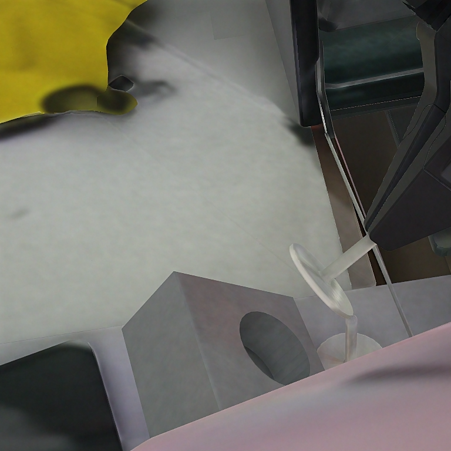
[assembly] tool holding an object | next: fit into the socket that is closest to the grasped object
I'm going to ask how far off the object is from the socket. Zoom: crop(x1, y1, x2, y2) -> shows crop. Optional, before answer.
crop(160, 140, 400, 380)
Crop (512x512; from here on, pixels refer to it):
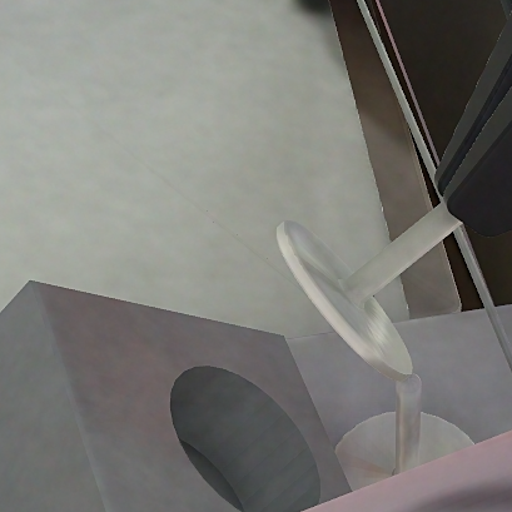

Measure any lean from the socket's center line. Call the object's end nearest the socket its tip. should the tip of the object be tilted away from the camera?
yes
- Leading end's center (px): [339, 303]
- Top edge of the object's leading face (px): [276, 226]
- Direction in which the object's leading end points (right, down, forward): [-0.73, 0.63, 0.25]
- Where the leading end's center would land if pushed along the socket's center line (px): [221, 413]

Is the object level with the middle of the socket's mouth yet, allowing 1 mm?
No
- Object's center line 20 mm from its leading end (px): [427, 232]
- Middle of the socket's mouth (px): [246, 443]
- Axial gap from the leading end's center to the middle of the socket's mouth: 34 mm
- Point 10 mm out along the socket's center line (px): [280, 413]
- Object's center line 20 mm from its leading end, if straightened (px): [415, 232]
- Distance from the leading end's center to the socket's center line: 7 mm
